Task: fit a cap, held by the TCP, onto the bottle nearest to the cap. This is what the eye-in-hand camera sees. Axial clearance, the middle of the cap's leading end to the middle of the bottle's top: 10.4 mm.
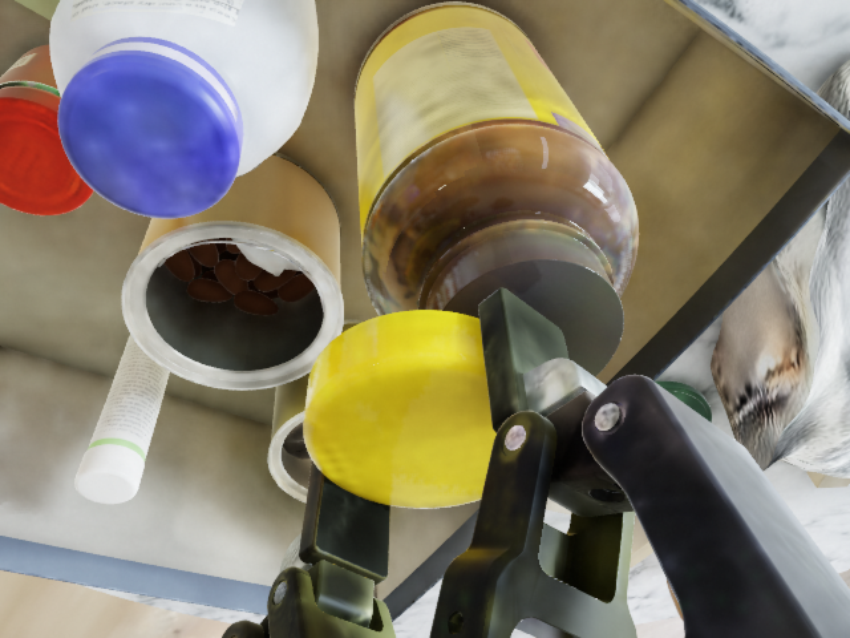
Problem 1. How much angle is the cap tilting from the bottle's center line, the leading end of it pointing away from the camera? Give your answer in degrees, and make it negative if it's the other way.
-3

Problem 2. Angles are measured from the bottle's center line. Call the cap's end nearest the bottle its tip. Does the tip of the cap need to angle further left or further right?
Further left

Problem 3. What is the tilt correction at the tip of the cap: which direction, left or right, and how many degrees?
Left, 6°

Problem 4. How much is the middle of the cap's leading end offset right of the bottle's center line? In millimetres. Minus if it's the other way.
-28.2

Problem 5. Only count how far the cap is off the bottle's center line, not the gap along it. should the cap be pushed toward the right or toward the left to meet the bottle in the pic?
toward the right
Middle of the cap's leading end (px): (424, 395)
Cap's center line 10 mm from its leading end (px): (424, 428)
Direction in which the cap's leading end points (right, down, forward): [-0.01, -0.69, 0.72]
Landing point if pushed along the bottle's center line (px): (420, 365)
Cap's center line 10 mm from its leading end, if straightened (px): (428, 426)
